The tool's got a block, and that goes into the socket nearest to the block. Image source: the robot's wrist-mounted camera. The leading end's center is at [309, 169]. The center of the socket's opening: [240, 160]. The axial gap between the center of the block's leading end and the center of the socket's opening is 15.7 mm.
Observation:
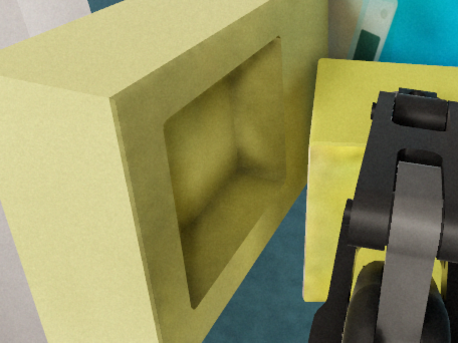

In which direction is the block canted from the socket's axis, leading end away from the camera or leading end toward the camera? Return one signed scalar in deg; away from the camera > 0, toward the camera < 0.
-18
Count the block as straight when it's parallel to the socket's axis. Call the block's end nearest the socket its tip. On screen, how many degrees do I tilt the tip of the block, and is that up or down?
10°, up
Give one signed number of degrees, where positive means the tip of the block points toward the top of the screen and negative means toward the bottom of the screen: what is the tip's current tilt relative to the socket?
-10
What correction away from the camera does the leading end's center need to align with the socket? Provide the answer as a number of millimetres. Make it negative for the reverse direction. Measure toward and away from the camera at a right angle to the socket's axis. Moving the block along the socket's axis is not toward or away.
-32
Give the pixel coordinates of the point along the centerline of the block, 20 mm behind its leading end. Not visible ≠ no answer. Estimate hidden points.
[356, 170]
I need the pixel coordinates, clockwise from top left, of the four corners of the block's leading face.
[316, 56], [309, 185], [300, 303], [308, 144]
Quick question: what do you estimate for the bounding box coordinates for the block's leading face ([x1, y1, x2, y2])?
[300, 56, 316, 303]
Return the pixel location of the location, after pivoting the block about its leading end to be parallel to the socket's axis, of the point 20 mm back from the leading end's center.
[354, 179]
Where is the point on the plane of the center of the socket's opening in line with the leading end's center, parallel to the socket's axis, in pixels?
[274, 161]
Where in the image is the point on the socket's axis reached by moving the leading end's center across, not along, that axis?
[279, 168]
